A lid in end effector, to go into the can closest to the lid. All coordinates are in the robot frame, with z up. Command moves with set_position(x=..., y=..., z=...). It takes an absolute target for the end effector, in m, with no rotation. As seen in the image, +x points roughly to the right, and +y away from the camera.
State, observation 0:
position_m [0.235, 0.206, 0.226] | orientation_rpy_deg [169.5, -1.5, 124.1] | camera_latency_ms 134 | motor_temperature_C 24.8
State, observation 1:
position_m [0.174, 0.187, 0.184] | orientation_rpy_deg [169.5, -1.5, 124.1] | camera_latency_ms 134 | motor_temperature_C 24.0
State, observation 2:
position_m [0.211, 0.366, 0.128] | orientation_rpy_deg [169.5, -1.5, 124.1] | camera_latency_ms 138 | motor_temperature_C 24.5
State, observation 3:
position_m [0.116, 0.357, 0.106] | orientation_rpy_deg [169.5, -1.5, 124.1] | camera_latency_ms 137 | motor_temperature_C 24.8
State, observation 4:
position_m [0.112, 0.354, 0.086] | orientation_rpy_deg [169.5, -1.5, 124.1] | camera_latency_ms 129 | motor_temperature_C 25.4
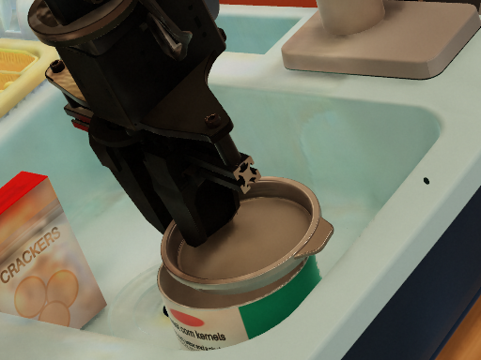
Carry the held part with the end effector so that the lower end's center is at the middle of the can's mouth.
set_position(x=0.106, y=0.355, z=0.081)
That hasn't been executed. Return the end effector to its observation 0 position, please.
set_position(x=0.235, y=0.206, z=0.226)
